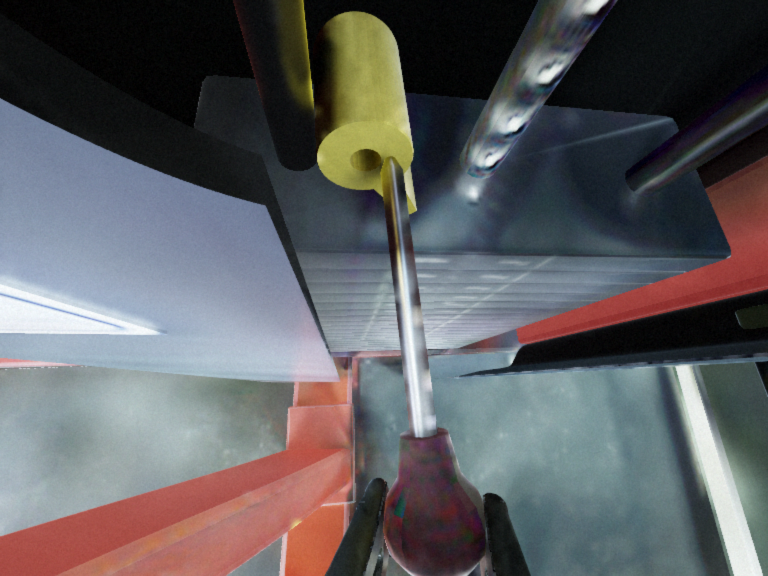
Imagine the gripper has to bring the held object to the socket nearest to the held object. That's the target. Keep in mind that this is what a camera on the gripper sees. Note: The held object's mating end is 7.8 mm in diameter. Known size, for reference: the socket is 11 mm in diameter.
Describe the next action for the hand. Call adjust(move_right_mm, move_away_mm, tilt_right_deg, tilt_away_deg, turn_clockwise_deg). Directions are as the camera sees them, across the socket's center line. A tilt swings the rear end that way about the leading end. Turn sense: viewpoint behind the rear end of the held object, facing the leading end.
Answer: adjust(-8.6, 0.3, 0, -5, 0)
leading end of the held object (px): (390, 159)
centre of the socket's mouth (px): (365, 160)
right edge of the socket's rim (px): (381, 158)
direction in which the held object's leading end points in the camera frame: [-0.10, -0.97, 0.21]
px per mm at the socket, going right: 2.8
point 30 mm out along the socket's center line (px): (372, 237)
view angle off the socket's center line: 49 degrees
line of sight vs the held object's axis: 55 degrees
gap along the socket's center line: 1.2 mm
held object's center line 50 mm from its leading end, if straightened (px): (406, 296)
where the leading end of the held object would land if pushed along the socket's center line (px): (389, 157)
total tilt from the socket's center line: 5 degrees
